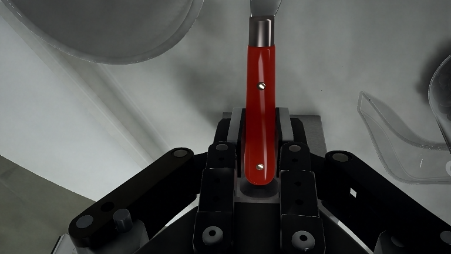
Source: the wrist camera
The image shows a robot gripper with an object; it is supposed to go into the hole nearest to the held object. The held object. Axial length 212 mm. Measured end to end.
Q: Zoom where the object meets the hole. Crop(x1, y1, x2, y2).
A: crop(180, 94, 340, 254)
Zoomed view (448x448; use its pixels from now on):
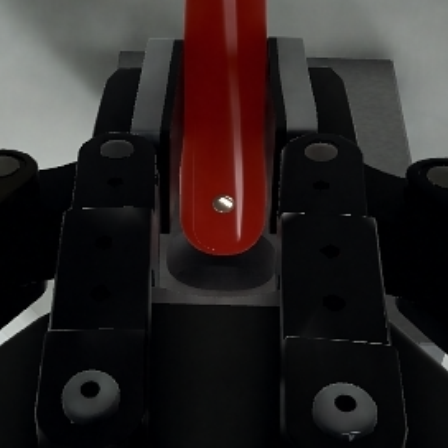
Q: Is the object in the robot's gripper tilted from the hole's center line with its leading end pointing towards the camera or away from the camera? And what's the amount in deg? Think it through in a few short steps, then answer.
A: Leading end at [222, 248]
50 mm back along its center line: [225, 45]
If it were straight, that would be at [232, 70]
The difference has a component of 27.7 px away from the camera
At about 3.25 px/mm, that's 27.7 / 3.25 = 8.5 mm
Its tail end leans asin(8.5 / 50) = 10° that way, so its leading end points towards the camera
Final answer: 10 degrees towards
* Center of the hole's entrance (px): [221, 258]
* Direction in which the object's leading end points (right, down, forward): [0.03, 0.86, 0.50]
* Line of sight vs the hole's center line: 41 degrees
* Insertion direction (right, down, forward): [0.02, 0.76, 0.64]
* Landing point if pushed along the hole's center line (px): [221, 256]
